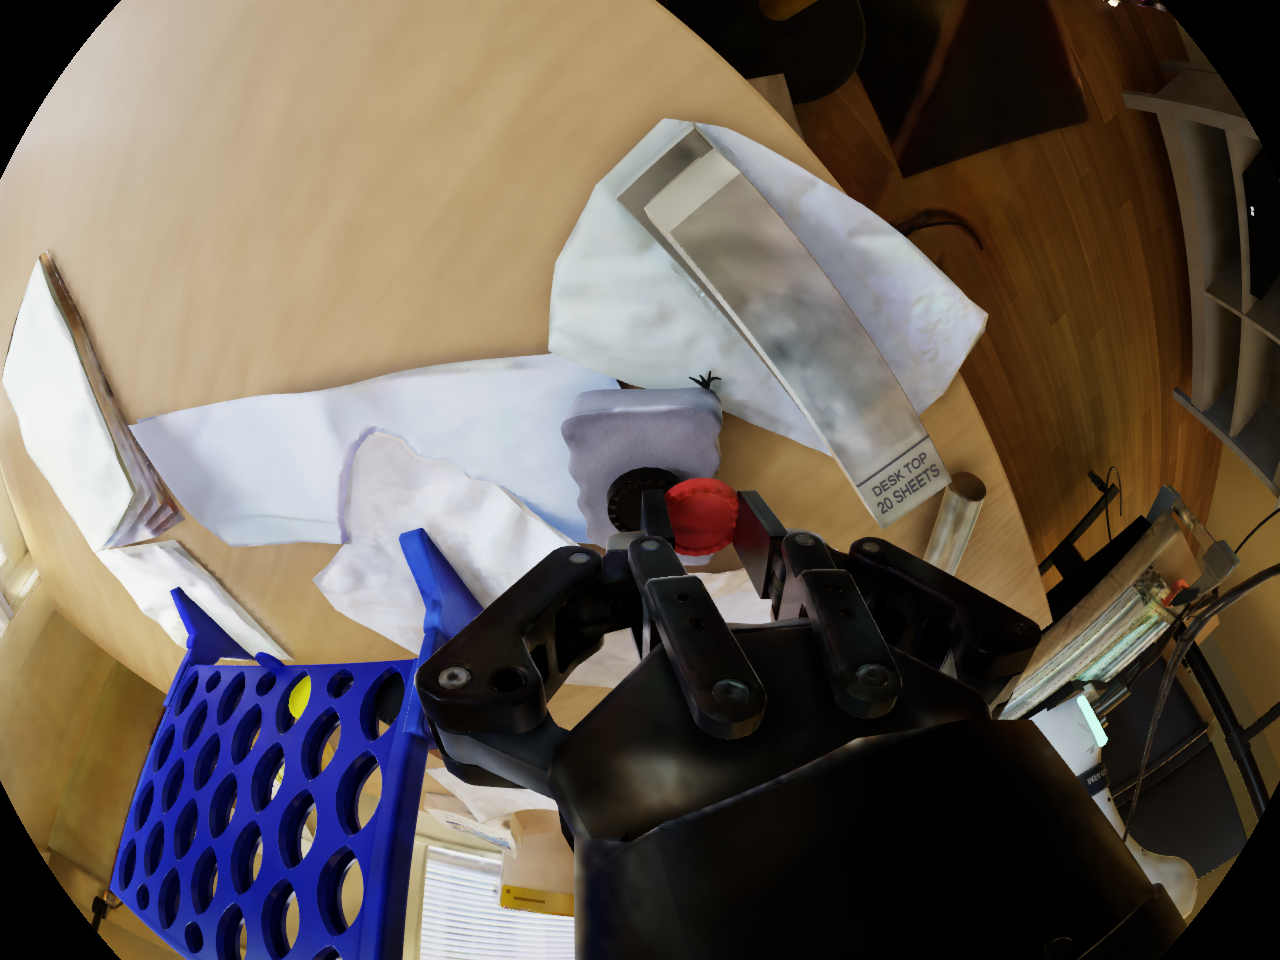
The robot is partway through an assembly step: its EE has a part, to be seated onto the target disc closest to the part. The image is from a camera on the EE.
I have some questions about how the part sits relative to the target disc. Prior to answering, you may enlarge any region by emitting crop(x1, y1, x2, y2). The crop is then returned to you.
crop(600, 290, 890, 580)
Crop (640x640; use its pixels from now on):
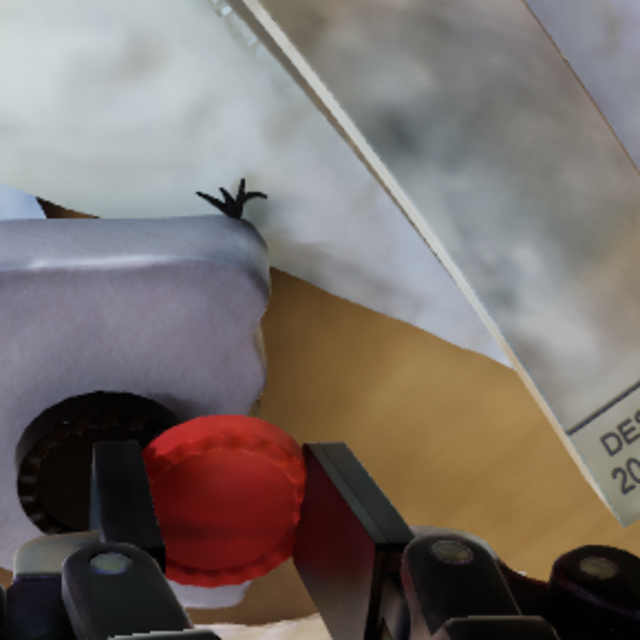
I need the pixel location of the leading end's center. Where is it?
(218, 492)
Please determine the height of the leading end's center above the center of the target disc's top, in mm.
5.2
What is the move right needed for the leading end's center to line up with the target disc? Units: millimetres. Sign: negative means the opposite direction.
-17.7
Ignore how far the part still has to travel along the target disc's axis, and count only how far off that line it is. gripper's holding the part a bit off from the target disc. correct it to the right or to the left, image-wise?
to the left
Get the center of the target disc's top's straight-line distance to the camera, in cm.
18.0 cm
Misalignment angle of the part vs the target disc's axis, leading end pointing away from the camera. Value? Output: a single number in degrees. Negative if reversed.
5
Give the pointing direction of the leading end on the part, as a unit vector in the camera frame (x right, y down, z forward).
[-0.06, -0.55, 0.83]
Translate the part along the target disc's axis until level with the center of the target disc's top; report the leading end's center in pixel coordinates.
(214, 471)
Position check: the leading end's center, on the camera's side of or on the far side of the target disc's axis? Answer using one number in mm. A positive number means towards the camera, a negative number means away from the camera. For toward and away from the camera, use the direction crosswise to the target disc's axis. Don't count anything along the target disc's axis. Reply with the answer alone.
0.5
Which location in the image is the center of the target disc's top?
(110, 488)
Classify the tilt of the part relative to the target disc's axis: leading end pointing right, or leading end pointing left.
Left
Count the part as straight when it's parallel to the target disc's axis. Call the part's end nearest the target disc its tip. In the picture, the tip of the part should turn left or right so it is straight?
right
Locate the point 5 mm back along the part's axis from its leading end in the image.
(223, 511)
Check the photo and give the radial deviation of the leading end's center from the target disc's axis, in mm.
17.7
